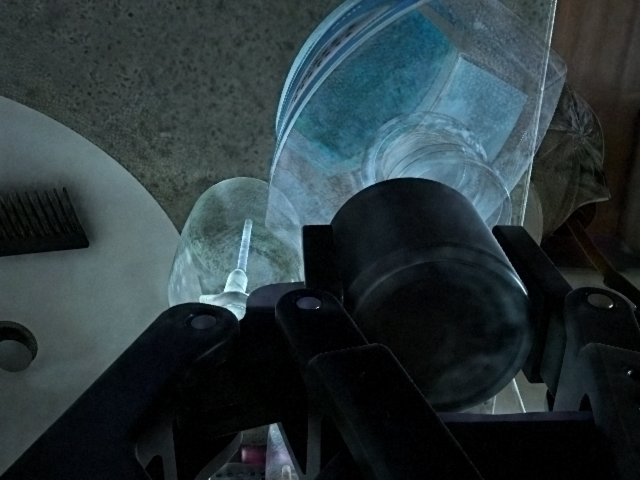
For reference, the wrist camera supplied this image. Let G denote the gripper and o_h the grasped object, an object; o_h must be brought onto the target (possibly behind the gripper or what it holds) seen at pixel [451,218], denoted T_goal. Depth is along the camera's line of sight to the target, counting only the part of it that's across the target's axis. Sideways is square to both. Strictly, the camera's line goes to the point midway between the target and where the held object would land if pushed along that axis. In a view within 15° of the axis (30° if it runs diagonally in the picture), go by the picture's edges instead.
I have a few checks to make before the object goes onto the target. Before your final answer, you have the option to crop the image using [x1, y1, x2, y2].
[160, 100, 540, 480]
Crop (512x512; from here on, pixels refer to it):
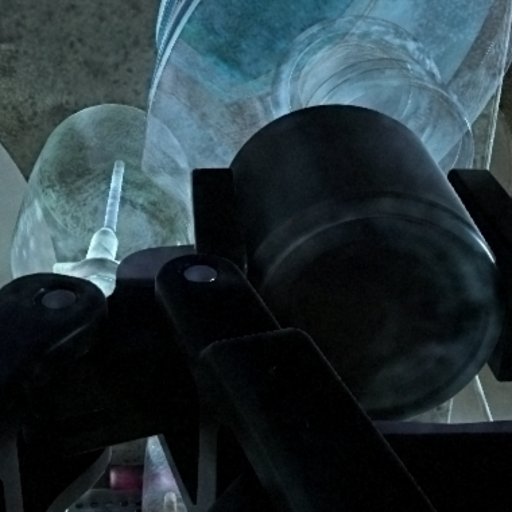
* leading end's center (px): (330, 207)
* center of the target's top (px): (392, 159)
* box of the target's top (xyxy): [310, 79, 475, 233]
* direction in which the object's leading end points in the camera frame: [-0.04, -0.38, 0.92]
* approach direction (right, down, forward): [-0.04, -0.39, 0.92]
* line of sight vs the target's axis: 25 degrees
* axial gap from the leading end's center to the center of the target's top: 18.8 mm
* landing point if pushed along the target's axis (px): (317, 170)
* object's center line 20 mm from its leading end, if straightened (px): (349, 254)

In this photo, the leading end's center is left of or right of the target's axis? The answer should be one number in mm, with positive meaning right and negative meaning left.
-15.1

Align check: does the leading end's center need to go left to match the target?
no
